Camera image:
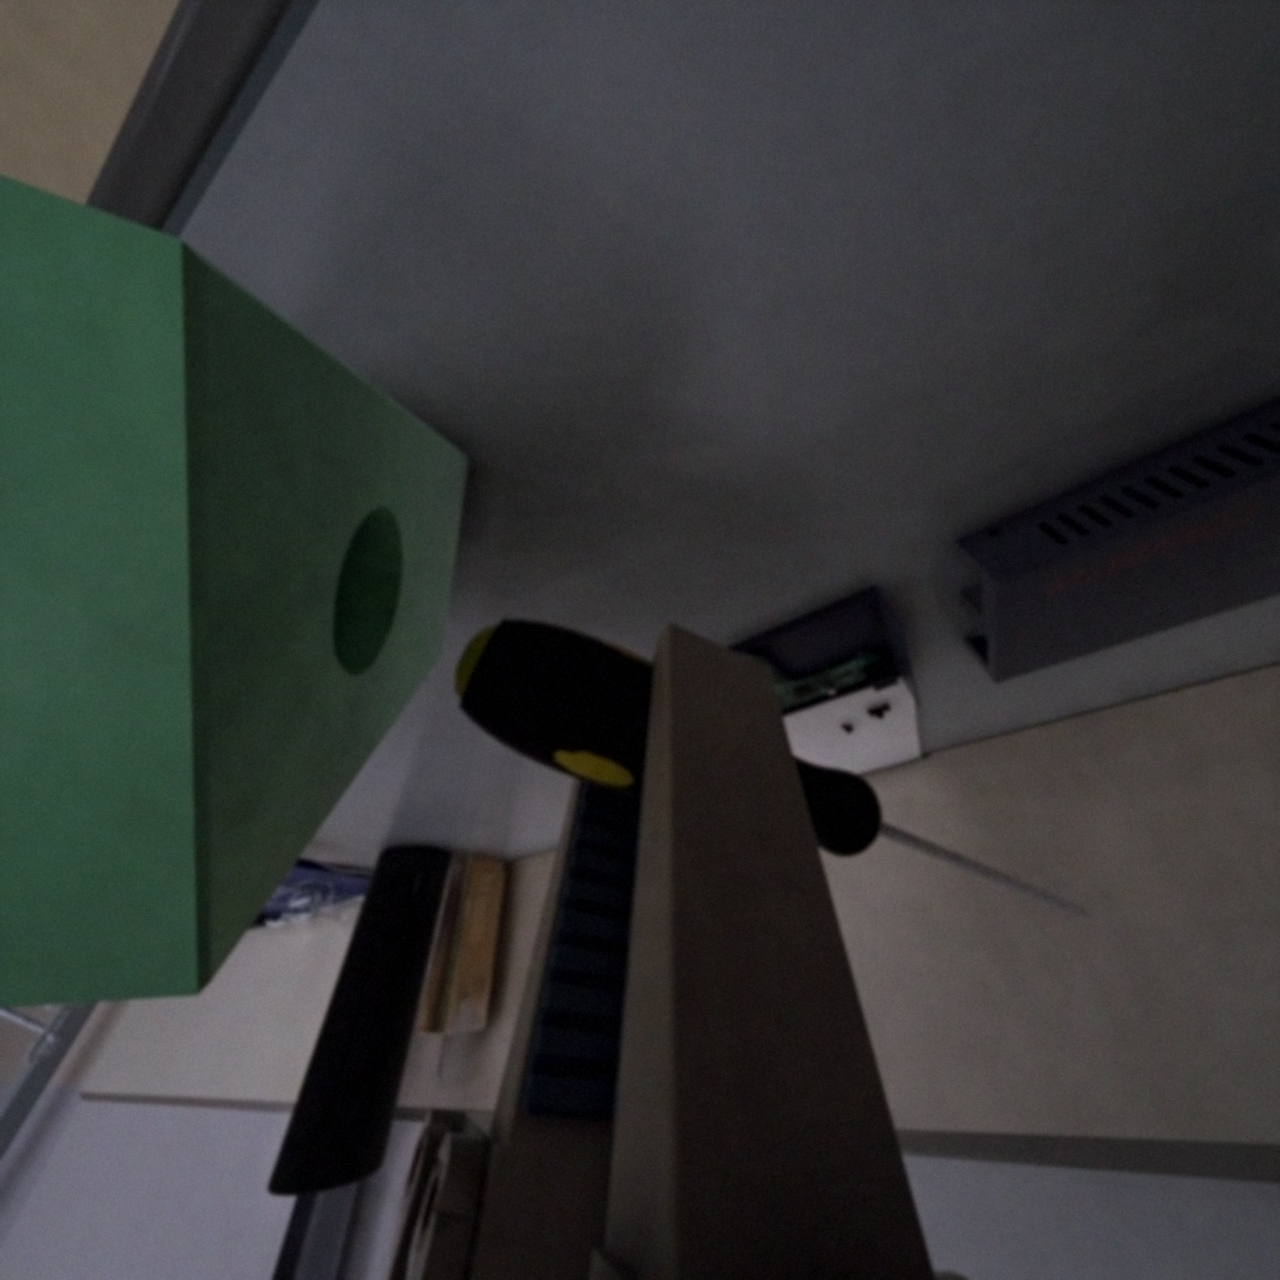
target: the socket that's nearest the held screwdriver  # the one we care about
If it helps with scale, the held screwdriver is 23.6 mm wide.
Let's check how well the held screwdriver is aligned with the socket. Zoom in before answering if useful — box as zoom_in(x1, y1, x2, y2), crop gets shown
zoom_in(240, 370, 860, 990)
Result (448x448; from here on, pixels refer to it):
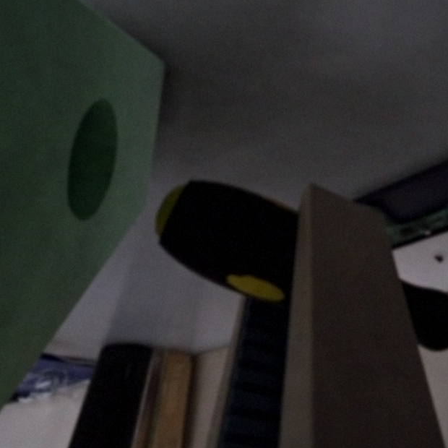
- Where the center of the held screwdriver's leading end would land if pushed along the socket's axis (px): [85, 193]
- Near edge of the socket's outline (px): [70, 152]
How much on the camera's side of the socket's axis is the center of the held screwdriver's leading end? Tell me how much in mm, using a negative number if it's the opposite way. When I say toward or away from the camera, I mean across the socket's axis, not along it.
2
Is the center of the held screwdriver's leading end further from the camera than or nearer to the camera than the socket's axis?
Nearer
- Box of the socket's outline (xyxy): [67, 98, 117, 220]
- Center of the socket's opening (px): [96, 161]
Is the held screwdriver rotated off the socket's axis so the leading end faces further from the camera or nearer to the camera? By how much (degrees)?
Further, 3°
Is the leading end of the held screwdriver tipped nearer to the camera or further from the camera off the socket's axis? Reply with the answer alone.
Further
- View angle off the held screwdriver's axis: 82°
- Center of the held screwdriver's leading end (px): [160, 205]
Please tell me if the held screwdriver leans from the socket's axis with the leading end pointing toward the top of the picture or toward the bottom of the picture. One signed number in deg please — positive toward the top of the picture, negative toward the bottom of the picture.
15
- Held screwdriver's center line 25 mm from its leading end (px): [261, 247]
